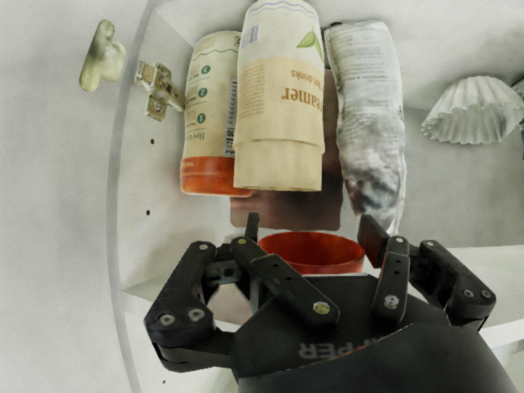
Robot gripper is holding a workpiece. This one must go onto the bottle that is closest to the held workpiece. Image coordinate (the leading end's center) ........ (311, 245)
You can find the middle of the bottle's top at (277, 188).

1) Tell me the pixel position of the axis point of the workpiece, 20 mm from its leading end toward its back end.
(309, 271)
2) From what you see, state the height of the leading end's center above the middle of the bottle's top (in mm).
38.6 mm
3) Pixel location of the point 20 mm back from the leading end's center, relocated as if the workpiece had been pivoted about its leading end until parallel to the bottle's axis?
(309, 272)
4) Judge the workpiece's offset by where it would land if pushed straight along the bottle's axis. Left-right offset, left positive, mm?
-26.6 mm
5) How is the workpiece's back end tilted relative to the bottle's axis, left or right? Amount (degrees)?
left, 1°
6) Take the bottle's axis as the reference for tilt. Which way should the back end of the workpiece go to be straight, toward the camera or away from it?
Toward the camera, by 7°.
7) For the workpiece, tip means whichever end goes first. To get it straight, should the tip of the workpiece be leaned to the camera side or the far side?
Lean it 7° to the far side.
